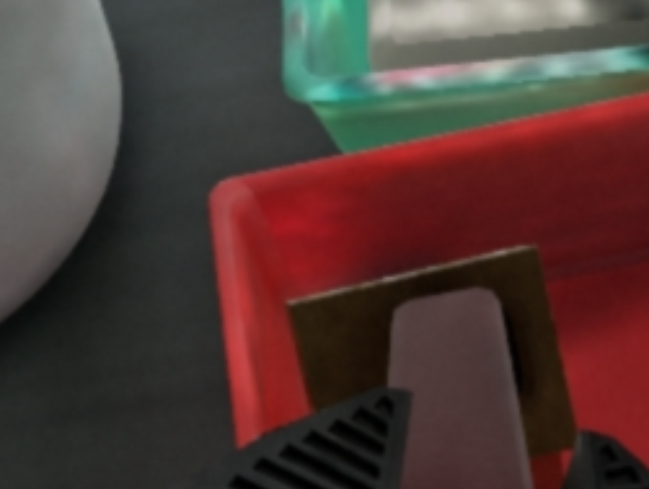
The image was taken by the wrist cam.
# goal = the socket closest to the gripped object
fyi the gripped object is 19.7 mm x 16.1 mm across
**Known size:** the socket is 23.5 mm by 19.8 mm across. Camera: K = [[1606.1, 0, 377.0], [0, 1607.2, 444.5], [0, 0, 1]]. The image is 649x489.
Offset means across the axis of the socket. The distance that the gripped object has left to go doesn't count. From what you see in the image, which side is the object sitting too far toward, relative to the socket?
The left
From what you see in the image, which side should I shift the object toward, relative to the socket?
The right
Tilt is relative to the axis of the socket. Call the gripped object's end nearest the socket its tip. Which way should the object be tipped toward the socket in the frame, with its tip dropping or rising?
dropping
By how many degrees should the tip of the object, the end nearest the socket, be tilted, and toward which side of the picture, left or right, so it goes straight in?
7° to the left
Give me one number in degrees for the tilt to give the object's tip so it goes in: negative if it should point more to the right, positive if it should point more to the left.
+7°
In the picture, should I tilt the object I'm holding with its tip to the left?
Yes
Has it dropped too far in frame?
No
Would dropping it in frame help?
Yes
